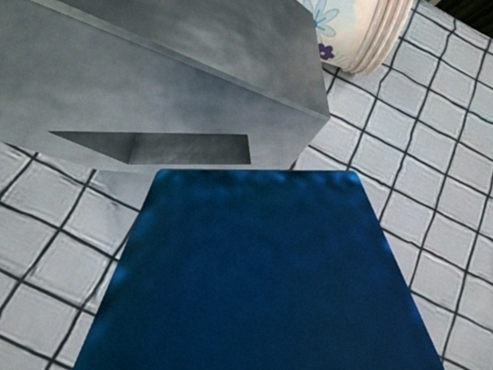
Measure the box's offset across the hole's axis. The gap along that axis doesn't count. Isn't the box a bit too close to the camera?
Yes
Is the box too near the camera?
Yes
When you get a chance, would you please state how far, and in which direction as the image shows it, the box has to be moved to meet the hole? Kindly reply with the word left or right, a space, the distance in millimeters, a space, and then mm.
left 29.8 mm
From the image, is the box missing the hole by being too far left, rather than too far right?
No
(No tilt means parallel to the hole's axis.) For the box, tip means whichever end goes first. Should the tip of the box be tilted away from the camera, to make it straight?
No
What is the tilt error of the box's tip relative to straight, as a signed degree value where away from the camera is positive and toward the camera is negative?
+21°
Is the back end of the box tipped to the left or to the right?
left
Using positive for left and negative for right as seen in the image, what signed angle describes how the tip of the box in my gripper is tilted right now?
-4°
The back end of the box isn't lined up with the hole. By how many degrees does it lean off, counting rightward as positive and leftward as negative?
-4°
